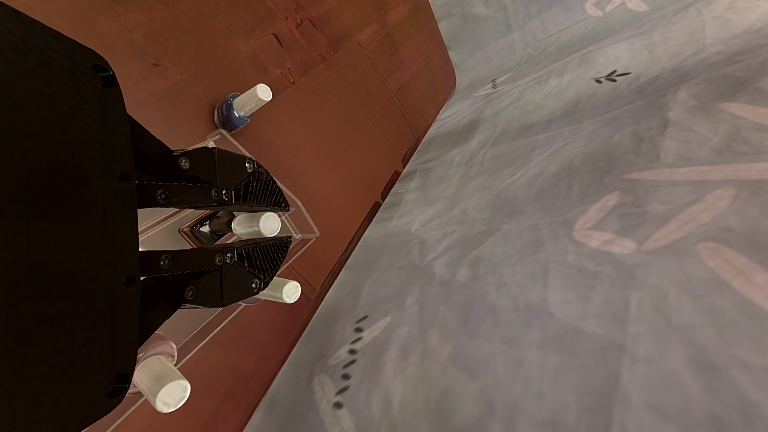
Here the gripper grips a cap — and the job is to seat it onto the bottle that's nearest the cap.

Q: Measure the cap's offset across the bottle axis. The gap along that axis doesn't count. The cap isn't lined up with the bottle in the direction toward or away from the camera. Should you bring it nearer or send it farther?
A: Farther
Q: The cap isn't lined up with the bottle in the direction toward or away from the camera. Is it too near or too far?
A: Too near
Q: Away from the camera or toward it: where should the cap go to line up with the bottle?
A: Away from it
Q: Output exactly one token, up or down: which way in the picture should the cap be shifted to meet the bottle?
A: up
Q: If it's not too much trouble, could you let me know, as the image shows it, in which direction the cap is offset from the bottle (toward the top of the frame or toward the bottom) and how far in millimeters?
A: Toward the bottom of the frame, 1.9 mm
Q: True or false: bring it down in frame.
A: False
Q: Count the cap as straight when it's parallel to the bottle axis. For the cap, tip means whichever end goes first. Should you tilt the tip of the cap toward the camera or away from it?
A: away
